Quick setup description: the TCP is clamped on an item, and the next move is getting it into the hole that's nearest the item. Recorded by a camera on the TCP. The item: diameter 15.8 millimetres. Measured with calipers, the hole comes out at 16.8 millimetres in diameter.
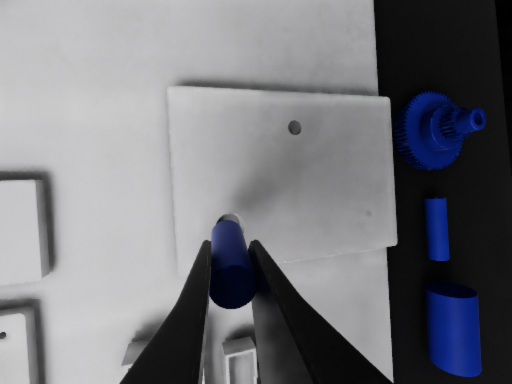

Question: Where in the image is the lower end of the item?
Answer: [227, 234]
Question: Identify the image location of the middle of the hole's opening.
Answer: [230, 227]
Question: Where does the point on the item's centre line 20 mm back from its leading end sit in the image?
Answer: [228, 251]
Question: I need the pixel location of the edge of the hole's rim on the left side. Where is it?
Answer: [215, 228]
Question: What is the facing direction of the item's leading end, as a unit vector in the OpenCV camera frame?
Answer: [-0.15, -0.19, 0.97]
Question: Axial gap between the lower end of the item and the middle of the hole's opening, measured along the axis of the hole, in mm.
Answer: Hard to tell when looking along the axis: about 10 to 26 mm. A side view would help.
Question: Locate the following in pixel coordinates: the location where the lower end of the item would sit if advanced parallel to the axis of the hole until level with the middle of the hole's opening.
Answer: [221, 229]
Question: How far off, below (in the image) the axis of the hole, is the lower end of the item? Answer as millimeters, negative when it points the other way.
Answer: 0.8
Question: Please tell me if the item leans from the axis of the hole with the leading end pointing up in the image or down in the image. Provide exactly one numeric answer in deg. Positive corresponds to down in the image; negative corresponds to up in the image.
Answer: -11
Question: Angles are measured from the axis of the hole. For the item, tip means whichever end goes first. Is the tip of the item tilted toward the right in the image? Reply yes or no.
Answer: yes
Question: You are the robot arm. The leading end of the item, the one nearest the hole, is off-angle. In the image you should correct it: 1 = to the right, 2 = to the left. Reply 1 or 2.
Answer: 2
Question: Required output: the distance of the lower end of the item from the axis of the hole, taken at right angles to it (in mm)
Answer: 5.5 mm
